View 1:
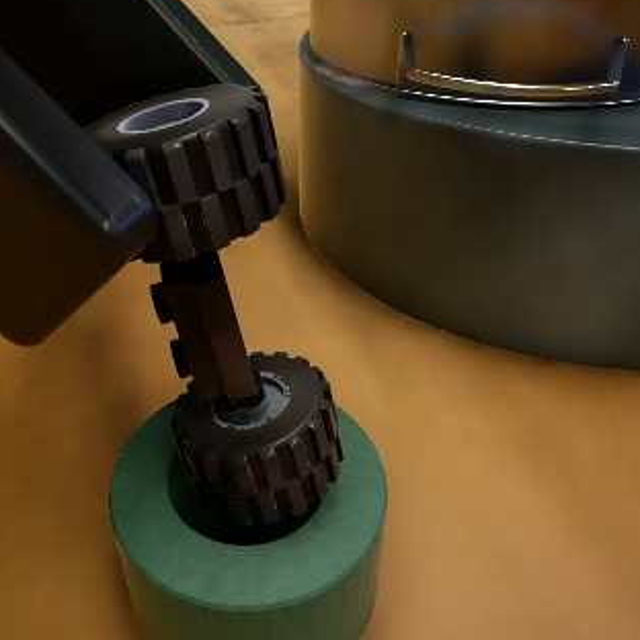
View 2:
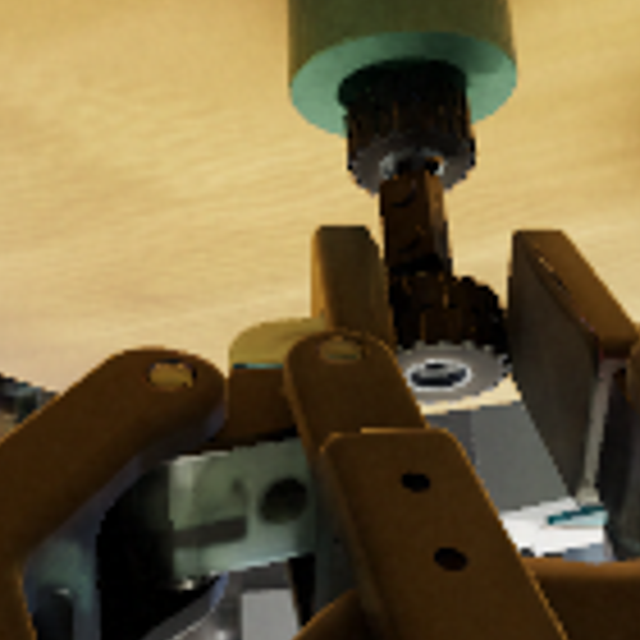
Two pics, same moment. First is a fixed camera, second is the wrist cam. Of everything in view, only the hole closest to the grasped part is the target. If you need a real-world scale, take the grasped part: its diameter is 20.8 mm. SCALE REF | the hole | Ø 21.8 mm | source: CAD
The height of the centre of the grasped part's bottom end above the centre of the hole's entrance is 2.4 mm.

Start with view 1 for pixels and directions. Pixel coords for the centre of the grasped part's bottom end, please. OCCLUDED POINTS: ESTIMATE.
(267, 463)
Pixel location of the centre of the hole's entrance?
(246, 474)
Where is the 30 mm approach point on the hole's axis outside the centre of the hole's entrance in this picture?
(232, 296)
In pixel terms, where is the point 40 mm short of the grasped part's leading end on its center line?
(186, 194)
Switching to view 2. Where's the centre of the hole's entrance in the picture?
(402, 91)
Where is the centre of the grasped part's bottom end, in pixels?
(405, 112)
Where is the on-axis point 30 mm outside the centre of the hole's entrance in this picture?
(415, 260)
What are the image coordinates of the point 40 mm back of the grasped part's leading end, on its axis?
(431, 322)
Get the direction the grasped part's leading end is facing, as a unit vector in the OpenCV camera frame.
[0.02, -0.81, 0.59]
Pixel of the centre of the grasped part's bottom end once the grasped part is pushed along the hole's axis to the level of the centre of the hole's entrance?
(405, 99)
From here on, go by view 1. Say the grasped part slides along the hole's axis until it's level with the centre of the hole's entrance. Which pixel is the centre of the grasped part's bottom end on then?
(267, 475)
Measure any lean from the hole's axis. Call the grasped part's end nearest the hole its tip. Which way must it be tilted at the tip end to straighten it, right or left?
left
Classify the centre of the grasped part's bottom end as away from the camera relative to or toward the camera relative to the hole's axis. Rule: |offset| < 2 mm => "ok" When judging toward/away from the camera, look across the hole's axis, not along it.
ok
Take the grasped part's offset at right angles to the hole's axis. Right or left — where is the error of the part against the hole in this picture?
Right
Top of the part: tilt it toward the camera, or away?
Toward
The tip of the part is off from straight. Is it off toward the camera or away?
toward
